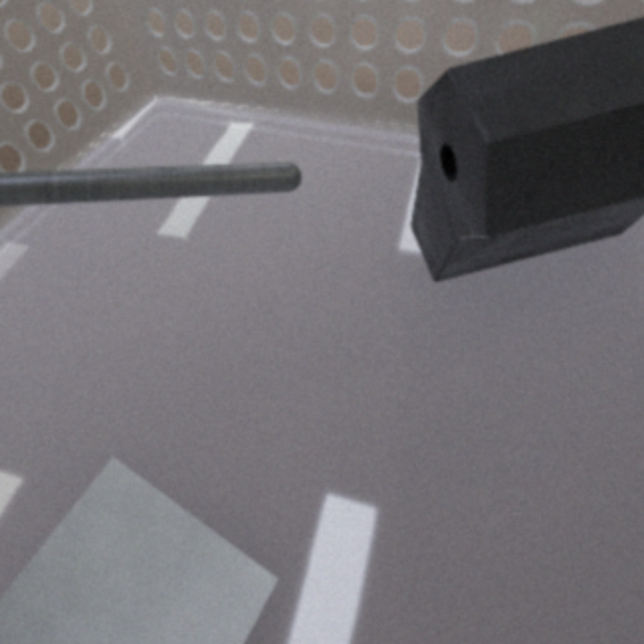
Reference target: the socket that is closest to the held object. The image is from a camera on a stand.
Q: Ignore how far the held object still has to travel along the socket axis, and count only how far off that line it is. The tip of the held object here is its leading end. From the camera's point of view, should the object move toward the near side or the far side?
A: Toward the near side.
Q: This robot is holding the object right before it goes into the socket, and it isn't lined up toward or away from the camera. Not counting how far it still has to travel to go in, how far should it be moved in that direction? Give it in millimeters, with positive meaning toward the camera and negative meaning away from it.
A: +6 mm
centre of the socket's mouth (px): (448, 162)
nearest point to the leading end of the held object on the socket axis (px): (309, 199)
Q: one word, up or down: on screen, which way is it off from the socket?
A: up
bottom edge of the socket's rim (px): (452, 181)
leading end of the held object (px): (301, 176)
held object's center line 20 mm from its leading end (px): (180, 181)
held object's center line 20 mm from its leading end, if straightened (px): (186, 206)
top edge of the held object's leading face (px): (300, 163)
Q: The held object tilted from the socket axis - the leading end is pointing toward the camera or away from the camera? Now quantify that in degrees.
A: away, 12.8°
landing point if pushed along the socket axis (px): (430, 143)
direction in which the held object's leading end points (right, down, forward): [0.97, -0.09, 0.23]
